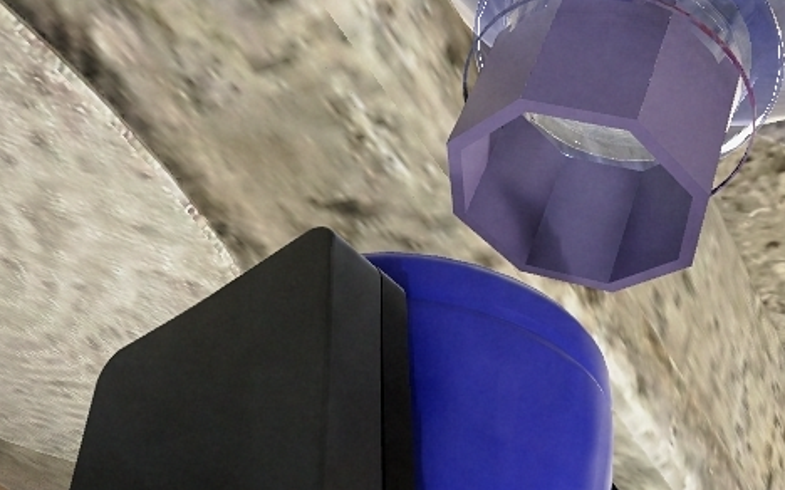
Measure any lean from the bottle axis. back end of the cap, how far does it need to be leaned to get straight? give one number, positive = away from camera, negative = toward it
+2.5°
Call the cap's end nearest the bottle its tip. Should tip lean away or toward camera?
toward
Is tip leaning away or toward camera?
away
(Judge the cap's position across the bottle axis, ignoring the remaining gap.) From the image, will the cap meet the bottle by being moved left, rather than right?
No
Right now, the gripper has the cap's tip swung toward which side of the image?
Left
